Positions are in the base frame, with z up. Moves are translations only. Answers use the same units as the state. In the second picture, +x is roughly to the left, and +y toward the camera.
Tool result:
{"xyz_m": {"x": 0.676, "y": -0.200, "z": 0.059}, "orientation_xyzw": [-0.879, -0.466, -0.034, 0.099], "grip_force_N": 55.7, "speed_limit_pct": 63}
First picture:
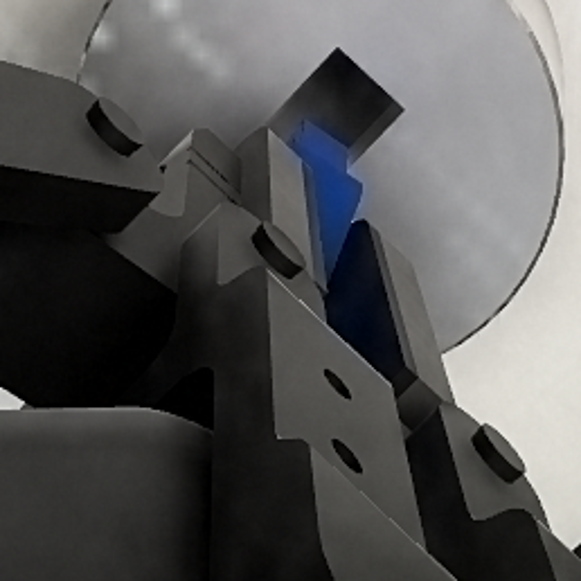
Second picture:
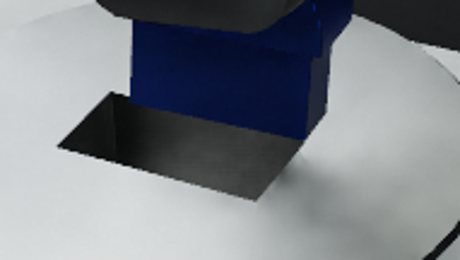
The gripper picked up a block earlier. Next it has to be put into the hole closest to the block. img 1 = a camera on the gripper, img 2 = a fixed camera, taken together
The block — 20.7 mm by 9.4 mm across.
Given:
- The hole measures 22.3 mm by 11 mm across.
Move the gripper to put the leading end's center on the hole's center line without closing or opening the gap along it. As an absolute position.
{"x": 0.681, "y": -0.202, "z": 0.059}
